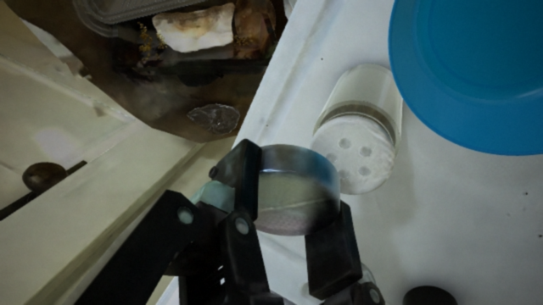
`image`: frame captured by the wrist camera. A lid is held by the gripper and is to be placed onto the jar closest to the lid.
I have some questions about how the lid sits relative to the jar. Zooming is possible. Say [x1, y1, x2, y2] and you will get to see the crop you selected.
[200, 20, 460, 280]
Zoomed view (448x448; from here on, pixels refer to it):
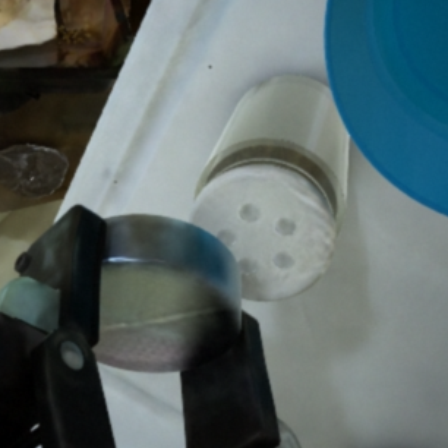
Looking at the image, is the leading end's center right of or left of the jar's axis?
Left
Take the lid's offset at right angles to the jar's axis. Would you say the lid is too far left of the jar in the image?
Yes
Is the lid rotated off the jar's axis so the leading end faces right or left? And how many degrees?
Left, 15 degrees
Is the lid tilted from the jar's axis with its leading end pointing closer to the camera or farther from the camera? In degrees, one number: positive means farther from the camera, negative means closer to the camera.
-17
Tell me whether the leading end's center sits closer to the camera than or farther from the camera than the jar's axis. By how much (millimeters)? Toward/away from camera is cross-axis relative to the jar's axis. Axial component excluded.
Farther, 7.4 mm
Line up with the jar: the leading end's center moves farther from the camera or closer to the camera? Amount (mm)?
Closer, 7.4 mm
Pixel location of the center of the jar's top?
[258, 240]
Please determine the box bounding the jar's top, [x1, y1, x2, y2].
[186, 172, 334, 303]
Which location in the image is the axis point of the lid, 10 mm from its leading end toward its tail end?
[144, 309]
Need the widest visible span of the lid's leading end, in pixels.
185 px
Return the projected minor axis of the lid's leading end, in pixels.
114 px
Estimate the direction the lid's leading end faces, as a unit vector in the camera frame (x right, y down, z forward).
[0.11, -0.74, 0.66]
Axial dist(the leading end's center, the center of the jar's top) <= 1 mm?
No
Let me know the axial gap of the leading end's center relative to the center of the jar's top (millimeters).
23.5 mm
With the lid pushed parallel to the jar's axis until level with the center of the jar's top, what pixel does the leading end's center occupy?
[170, 232]
